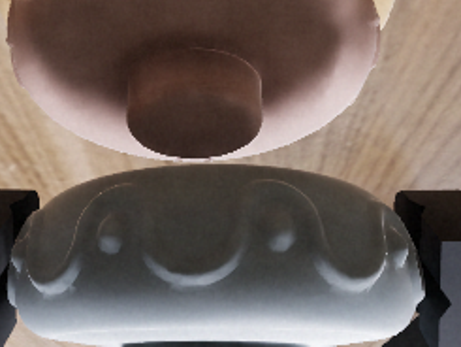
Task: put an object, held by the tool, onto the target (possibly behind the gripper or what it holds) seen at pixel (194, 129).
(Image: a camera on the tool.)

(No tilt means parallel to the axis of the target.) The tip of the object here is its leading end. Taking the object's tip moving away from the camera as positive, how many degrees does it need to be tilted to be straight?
7°
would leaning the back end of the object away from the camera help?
no
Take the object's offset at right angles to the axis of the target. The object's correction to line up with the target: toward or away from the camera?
Toward
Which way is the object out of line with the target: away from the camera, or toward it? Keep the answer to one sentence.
It is out of line away from the camera.
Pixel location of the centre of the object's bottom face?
(213, 213)
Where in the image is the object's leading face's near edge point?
(215, 155)
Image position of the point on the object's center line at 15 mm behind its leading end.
(215, 320)
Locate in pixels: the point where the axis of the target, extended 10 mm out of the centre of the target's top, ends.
(194, 182)
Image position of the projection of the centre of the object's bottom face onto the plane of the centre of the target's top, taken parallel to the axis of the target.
(211, 134)
